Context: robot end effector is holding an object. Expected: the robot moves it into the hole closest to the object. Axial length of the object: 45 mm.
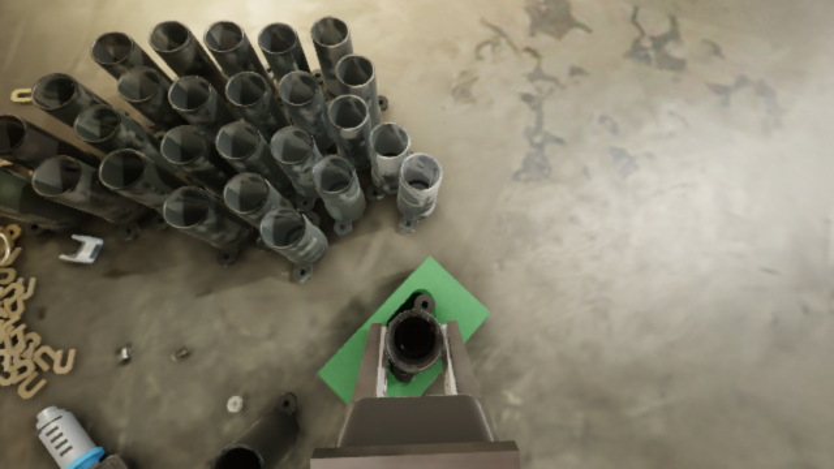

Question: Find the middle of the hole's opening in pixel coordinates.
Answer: [411, 336]
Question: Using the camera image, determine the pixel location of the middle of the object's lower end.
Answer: [414, 336]
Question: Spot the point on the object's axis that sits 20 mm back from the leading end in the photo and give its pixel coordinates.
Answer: [414, 338]
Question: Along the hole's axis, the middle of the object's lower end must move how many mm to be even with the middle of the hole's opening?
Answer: Hard to tell from nearly end-on: probably 0 to 12 mm. A side view would settle it.
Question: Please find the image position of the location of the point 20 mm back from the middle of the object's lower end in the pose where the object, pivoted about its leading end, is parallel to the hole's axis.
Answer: [417, 339]
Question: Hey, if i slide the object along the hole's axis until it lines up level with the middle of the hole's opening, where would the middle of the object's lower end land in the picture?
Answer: [414, 336]
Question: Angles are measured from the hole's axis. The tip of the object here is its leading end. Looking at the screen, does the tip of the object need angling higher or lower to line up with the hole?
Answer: Higher
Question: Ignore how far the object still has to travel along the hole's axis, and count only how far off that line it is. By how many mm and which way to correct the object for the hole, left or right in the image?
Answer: 1.6 mm left
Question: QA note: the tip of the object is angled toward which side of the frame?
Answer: Right
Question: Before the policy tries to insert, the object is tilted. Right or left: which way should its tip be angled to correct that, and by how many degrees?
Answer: Left, 3 degrees
